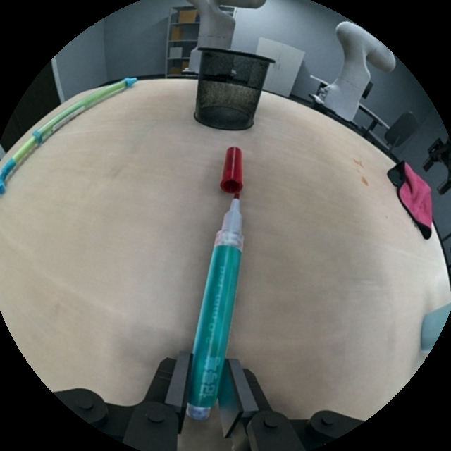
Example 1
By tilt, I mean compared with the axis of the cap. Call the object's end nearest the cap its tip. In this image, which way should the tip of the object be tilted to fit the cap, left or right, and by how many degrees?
Left, 5 degrees
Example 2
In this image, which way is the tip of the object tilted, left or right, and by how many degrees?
Right, 5 degrees
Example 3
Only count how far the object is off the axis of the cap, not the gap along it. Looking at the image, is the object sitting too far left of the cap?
No
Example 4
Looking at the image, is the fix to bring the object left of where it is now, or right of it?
The fix is to bring it left.
